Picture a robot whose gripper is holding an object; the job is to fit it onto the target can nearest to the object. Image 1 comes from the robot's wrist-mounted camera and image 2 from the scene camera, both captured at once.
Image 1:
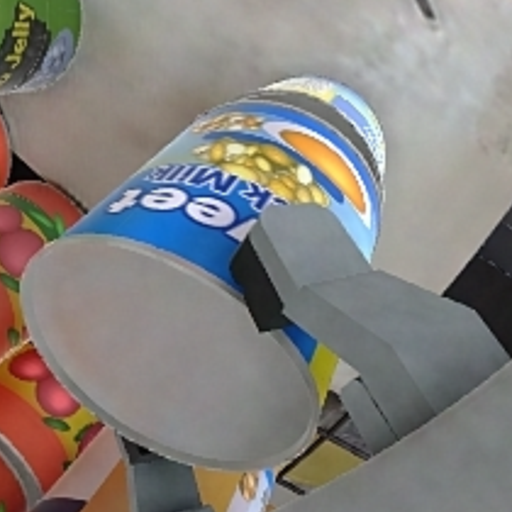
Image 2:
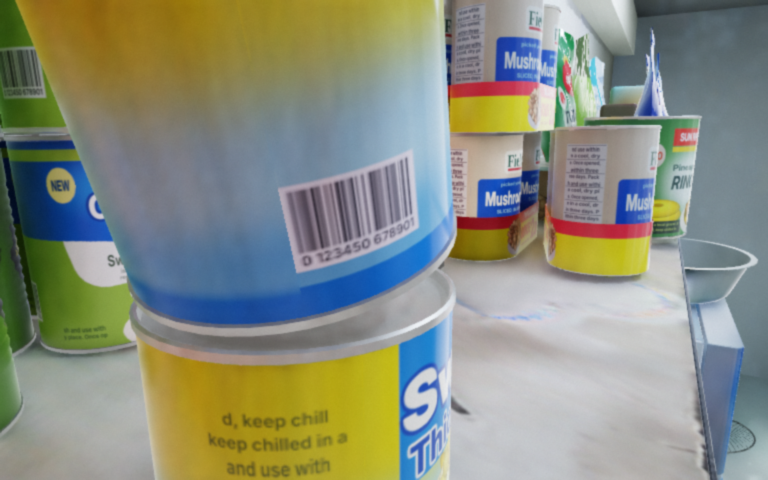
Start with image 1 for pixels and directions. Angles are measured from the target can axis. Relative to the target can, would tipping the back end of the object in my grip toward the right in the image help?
Yes
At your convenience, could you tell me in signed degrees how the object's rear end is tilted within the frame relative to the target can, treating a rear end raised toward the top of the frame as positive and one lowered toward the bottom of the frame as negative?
-14°
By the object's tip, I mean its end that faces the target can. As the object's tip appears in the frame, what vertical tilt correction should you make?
Tip tilted down
